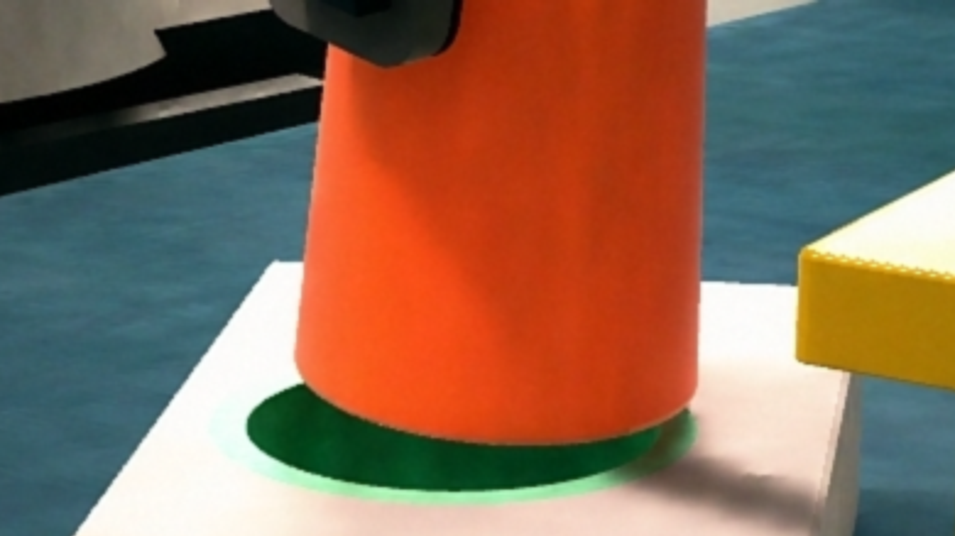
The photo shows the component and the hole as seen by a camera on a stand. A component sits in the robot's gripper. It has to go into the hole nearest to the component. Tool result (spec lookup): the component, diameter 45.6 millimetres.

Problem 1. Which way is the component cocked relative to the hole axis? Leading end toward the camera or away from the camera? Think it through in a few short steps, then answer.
If it were straight, the component would be seen about 73° from end-on
It's seen about 69° from end-on
Its top leans 73 - 69 = 4° toward the camera, so its leading end points away from the camera
So: away

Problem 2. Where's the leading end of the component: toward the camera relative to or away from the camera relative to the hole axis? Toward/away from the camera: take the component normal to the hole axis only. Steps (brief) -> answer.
Leading end at (496, 370), hole at (453, 424)
Gap along the axis ≈ 4.6 mm
Pushed straight in, it lands at (495, 408)
Its miss has a component of 16.0 px away from the camera
Scale that way ≈ 2.73 px/mm
Offset = 16.0 / 2.73 = 5.9 mm
So: away

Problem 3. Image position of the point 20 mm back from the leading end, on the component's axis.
(507, 202)

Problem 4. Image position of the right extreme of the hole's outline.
(660, 426)

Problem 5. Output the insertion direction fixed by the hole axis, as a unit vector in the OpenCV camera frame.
[-0.01, 0.95, 0.31]

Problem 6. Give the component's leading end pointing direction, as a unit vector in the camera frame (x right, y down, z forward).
[-0.07, 0.93, 0.37]

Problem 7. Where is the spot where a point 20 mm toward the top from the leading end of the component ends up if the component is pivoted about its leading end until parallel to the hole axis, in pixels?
(497, 198)

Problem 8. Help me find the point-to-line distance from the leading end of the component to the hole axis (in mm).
7.5
